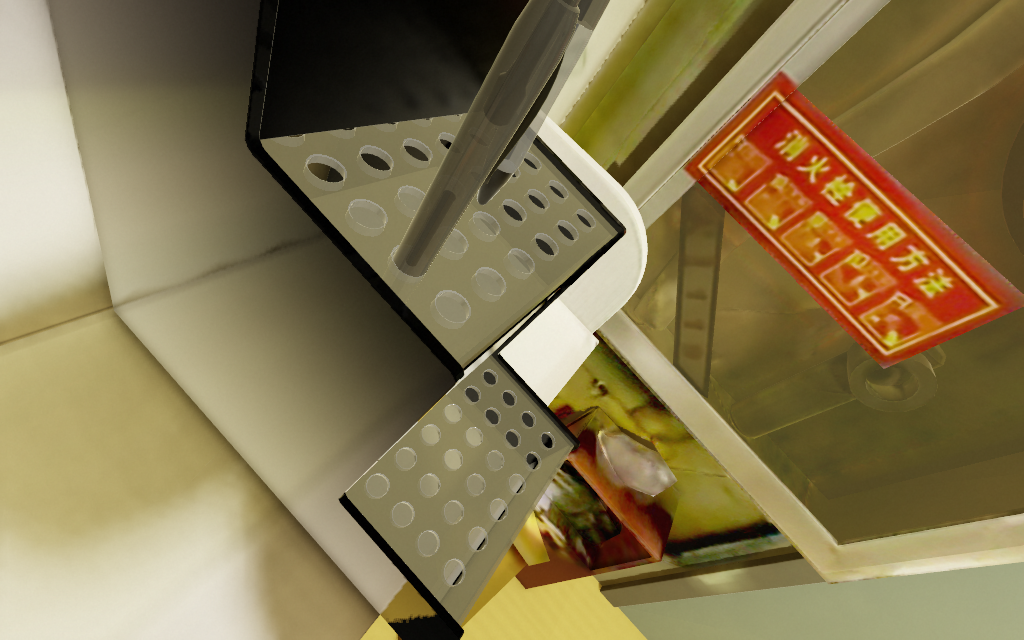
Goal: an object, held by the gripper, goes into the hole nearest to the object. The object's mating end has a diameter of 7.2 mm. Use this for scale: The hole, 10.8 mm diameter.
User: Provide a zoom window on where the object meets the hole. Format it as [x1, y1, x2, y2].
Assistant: [420, 150, 540, 270]
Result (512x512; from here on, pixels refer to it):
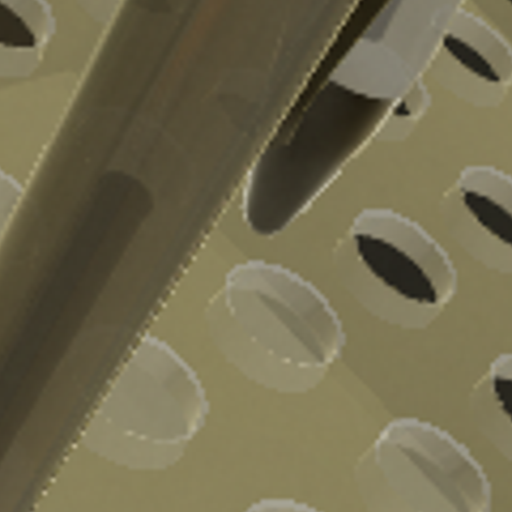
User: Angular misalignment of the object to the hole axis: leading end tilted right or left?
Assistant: Right
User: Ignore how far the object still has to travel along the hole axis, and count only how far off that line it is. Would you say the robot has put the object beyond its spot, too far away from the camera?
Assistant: Yes
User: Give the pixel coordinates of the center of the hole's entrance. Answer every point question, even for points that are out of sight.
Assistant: [139, 383]
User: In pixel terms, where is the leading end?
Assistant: [260, 225]
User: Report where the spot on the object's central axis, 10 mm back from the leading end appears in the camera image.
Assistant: [316, 114]
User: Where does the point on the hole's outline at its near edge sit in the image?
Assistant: [115, 421]
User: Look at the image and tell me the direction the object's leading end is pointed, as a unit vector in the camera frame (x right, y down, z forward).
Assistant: [-0.45, 0.61, 0.65]
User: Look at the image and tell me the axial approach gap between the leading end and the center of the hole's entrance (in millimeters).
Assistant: 16
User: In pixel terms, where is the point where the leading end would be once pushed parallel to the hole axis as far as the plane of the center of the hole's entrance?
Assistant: [169, 367]
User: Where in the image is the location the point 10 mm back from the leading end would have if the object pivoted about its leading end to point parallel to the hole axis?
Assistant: [325, 124]
